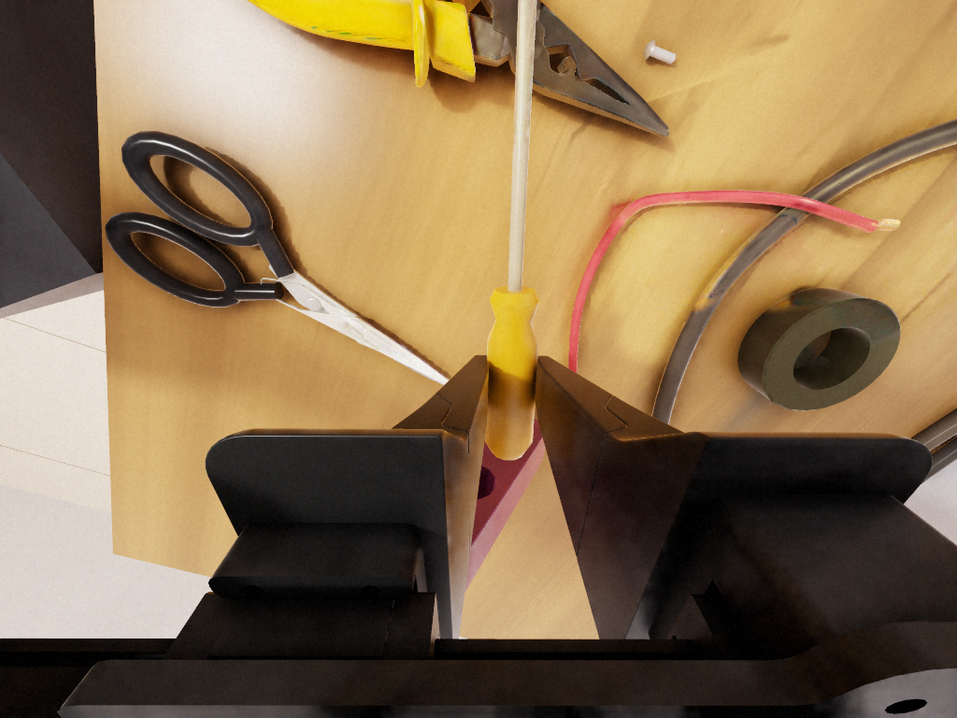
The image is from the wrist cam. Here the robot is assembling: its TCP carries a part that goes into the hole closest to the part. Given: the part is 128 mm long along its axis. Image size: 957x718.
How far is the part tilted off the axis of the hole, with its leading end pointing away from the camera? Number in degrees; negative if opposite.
-2.8
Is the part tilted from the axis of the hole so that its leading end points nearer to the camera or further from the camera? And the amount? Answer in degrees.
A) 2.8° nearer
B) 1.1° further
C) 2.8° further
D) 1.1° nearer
A
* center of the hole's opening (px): (472, 480)
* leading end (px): (507, 451)
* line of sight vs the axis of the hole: 43.9°
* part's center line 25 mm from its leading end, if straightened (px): (517, 392)
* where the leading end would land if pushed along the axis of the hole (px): (500, 497)
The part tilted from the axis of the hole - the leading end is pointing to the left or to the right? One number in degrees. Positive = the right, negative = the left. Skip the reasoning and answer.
+5.2
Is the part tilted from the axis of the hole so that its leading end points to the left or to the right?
right
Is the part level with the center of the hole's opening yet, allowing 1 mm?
no
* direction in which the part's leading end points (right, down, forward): [0.00, 0.92, 0.39]
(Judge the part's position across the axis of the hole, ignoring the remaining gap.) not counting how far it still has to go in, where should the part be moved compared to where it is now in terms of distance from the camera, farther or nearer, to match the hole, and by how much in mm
farther, 6 mm
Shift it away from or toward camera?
Away
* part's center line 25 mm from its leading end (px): (510, 390)
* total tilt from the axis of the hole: 5.9°
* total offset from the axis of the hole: 13 mm
